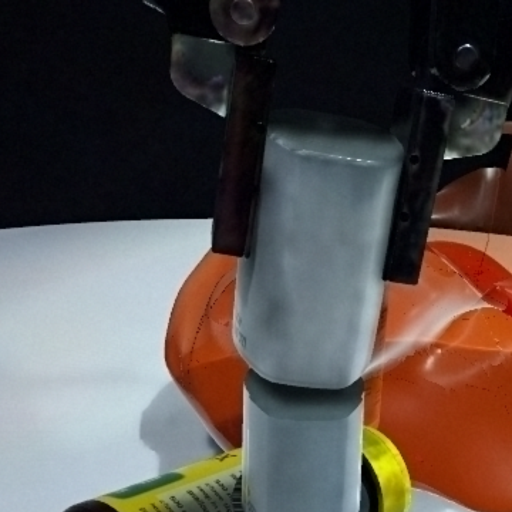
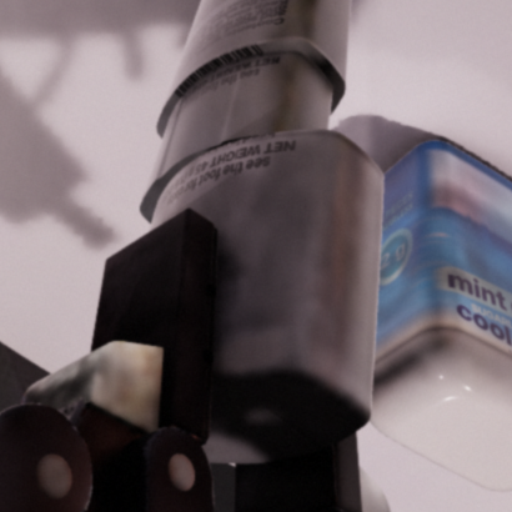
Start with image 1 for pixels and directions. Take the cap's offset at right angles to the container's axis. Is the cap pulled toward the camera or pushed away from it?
pushed
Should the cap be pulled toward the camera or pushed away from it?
pulled
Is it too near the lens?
No
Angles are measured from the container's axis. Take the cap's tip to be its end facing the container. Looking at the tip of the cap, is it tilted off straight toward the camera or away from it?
Away
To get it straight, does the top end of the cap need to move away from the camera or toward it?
Away
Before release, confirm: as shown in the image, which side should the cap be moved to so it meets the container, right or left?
Right
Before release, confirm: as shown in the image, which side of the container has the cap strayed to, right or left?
Left
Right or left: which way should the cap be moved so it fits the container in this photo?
right
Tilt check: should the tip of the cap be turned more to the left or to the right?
right
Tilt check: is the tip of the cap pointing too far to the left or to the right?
left
